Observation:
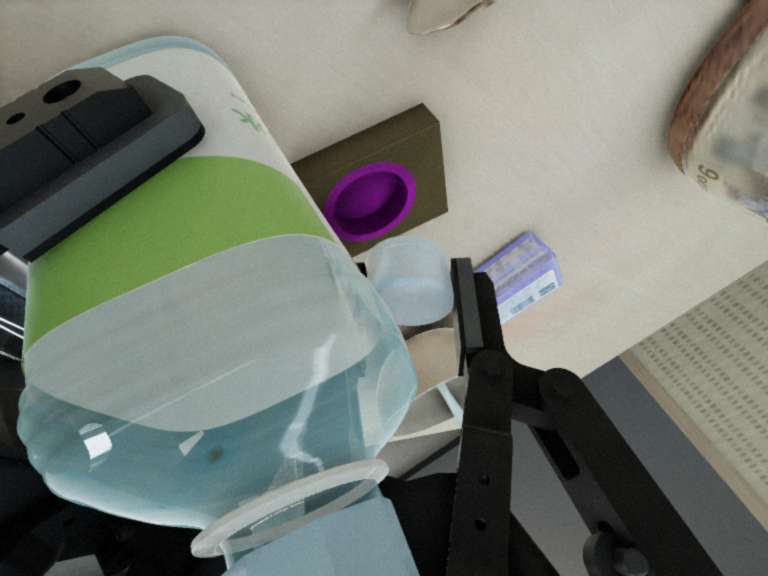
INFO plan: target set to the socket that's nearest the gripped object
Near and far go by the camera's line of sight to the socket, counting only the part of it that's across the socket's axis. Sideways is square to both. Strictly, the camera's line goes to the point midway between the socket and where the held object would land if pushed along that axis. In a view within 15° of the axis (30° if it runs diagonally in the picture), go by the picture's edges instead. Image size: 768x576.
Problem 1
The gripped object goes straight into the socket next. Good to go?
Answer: No. Swing the gripped object's rear end 23° right and 10° away from the camera, pivoting on its leading end. Then guide it straight in.
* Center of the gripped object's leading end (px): (406, 263)
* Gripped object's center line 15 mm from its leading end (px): (406, 294)
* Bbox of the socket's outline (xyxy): [333, 171, 407, 234]
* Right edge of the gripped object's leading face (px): (446, 253)
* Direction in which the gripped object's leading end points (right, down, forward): [0.04, -0.81, 0.59]
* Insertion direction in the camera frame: [-0.39, -0.75, 0.54]
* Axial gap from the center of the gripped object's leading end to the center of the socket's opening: 3.7 cm
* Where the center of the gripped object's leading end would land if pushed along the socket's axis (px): (372, 204)
